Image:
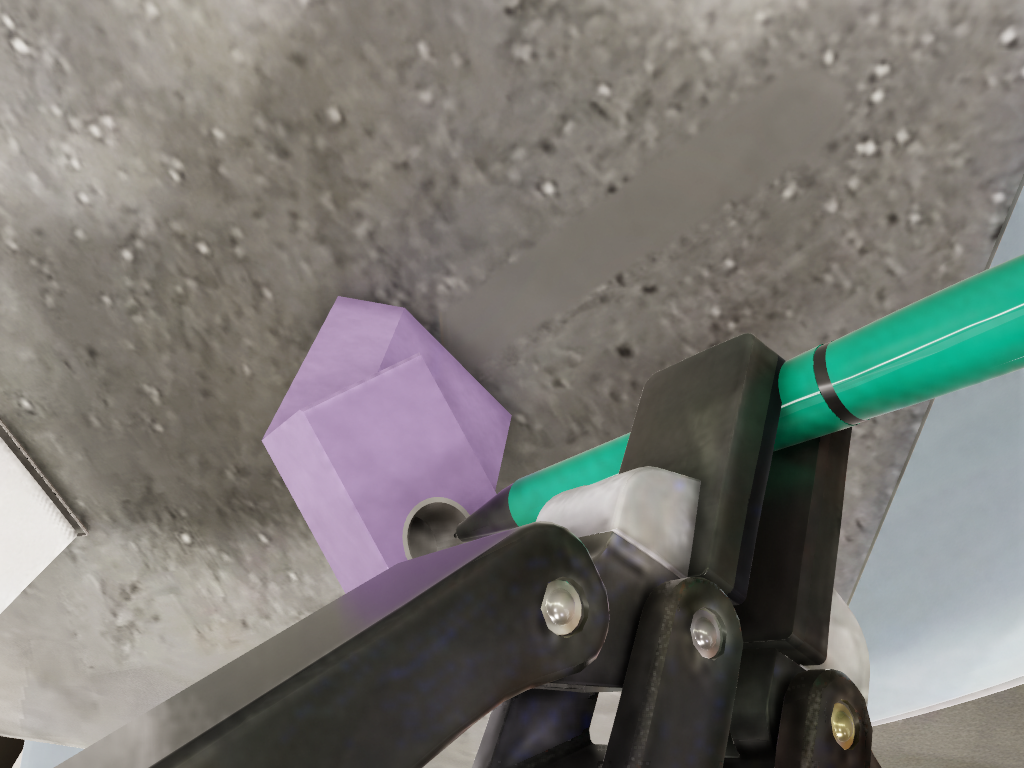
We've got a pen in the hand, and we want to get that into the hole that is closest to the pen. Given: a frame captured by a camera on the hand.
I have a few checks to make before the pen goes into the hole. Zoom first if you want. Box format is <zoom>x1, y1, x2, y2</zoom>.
<zoom>370, 450, 560, 640</zoom>
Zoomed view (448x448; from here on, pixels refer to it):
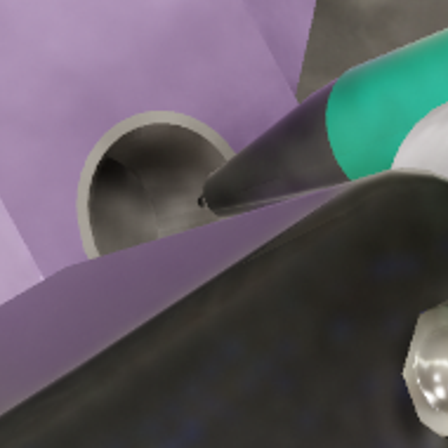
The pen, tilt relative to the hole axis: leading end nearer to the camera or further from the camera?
Nearer
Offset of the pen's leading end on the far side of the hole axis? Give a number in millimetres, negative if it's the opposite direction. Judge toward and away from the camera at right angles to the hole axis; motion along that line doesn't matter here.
3
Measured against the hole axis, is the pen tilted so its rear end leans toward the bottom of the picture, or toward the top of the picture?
Up
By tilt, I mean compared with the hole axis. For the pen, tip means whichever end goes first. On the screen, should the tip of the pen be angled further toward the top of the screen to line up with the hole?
Yes
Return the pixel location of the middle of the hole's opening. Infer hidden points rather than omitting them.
(165, 209)
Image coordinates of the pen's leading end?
(202, 202)
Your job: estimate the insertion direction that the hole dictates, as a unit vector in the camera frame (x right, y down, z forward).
[-0.50, 0.27, 0.82]
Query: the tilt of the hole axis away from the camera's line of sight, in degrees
27
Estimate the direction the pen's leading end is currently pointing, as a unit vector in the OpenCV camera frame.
[-0.62, 0.35, 0.70]
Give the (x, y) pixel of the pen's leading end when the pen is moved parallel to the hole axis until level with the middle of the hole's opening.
(193, 204)
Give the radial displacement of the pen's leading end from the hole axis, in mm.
3
